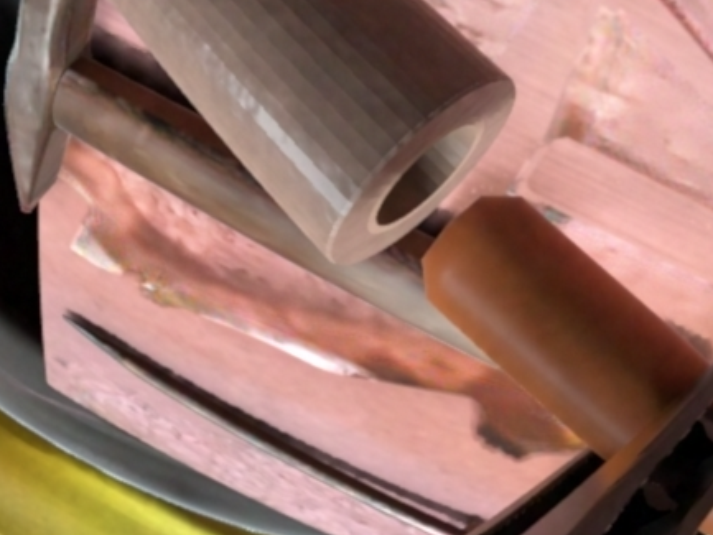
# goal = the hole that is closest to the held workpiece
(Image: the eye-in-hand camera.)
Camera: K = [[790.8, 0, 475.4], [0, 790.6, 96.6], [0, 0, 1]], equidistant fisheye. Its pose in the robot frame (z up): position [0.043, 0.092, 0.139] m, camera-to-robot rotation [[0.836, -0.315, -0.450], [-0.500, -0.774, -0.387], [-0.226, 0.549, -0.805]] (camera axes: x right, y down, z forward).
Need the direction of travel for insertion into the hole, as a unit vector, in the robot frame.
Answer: [-0.51, 0.75, -0.43]

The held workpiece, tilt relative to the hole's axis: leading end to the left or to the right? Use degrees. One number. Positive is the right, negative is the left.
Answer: -2

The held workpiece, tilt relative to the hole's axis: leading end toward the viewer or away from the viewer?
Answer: Toward

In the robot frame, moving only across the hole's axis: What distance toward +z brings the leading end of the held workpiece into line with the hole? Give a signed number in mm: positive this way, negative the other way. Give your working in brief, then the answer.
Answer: Move to the right ≈ 2.4 mm, along [0.75, 0.14, -0.64]
Move away from the viewer ≈ 12.5 mm, along [-0.42, -0.65, -0.63]
z: 2.4 × -0.64 + 12.5 × -0.63 = -9.4 mm
Final answer: -9.4

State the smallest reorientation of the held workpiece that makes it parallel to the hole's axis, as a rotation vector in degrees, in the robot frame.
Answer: [-11, -3, 7]

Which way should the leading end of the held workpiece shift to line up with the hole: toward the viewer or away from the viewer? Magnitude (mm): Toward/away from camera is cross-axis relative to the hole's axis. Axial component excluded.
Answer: Away, 12.5 mm

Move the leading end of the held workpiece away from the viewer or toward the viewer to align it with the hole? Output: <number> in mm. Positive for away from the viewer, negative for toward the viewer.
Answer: +12.5

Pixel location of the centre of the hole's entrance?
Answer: [427, 176]

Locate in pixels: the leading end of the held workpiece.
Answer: [447, 224]

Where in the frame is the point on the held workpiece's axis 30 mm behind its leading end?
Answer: [637, 392]

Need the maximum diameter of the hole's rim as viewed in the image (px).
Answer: 138 px

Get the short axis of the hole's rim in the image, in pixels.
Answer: 36 px

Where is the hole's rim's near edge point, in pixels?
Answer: [414, 162]

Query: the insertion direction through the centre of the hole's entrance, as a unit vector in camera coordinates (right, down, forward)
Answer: [-0.70, -0.66, 0.28]

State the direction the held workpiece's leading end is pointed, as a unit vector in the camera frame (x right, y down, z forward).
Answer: [-0.74, -0.67, 0.06]

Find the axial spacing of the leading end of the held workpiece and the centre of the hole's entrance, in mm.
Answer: 9.0 mm

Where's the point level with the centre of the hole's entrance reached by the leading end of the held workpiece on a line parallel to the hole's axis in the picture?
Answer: [394, 170]

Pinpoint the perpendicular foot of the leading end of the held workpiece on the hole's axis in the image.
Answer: [475, 224]

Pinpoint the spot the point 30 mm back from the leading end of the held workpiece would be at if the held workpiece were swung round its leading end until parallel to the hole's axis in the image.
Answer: [639, 409]
